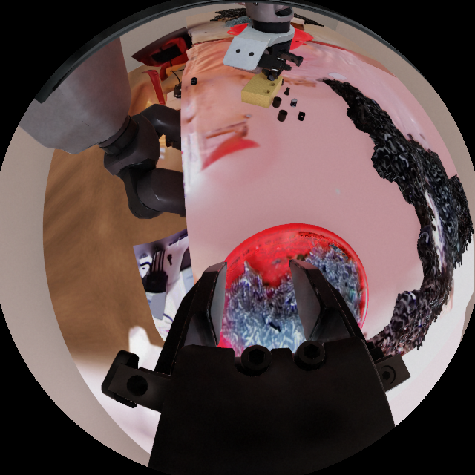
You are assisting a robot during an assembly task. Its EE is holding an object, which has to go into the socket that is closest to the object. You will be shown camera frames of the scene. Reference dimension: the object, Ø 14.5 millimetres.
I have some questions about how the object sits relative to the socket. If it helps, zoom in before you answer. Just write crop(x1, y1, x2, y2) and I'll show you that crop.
crop(200, 40, 300, 140)
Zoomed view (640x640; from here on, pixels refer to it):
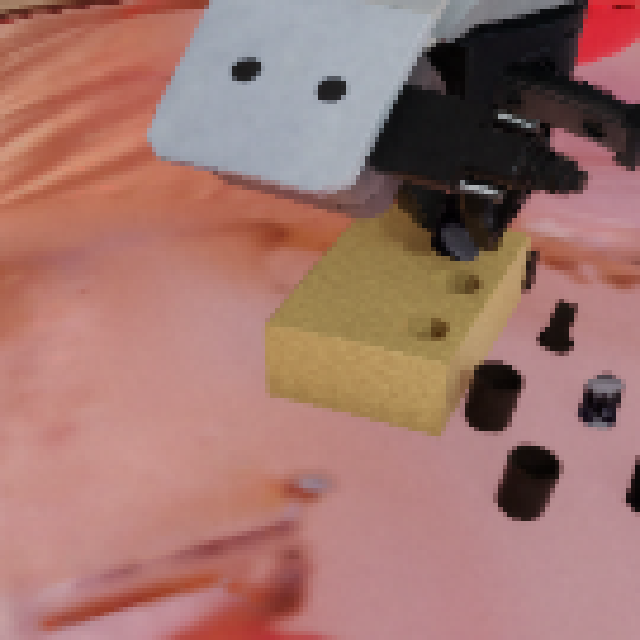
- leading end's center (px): (452,255)
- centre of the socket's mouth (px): (455,281)
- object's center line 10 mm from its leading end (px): (460,229)
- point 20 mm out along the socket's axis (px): (461,230)
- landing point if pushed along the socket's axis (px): (450,271)

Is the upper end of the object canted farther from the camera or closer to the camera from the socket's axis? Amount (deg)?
Unclear from this view: probably between 19 degrees closer and 12 degrees farther. I'd look again from closer, or from another side.

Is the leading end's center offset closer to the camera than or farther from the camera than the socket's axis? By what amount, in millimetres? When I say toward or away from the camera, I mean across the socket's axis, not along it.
Can't tell exactly from this view: somewhere between 5.0 mm closer and 9.0 mm farther. A closer look or another angle would help.
